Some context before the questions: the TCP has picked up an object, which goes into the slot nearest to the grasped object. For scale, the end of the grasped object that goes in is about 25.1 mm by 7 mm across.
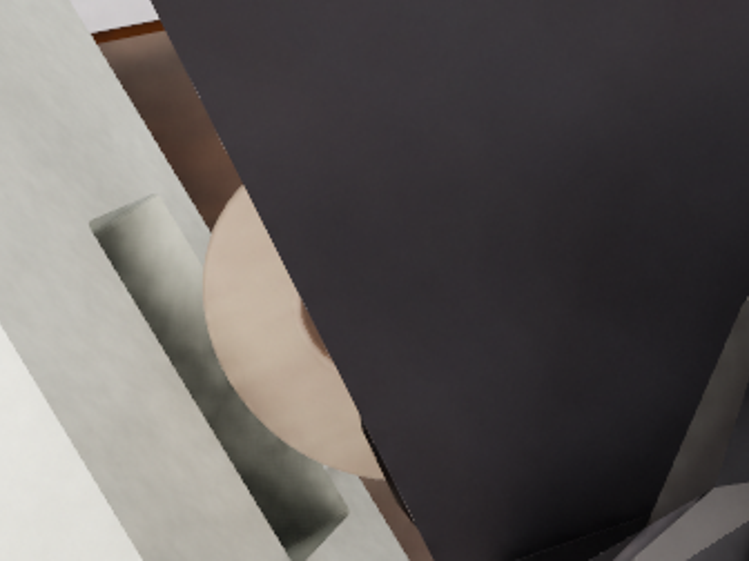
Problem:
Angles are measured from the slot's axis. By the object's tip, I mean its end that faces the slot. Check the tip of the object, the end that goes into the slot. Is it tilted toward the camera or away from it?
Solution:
Away from it

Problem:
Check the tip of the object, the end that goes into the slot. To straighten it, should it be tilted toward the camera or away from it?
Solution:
Toward the camera

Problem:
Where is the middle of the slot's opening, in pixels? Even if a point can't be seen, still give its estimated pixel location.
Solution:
(223, 373)

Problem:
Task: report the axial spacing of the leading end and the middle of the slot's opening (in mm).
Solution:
1.4

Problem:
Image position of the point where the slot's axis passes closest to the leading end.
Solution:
(239, 363)

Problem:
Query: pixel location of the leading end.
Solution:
(248, 353)

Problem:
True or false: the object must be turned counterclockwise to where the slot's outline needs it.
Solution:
False

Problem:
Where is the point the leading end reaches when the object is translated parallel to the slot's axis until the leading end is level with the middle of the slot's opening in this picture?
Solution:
(232, 363)
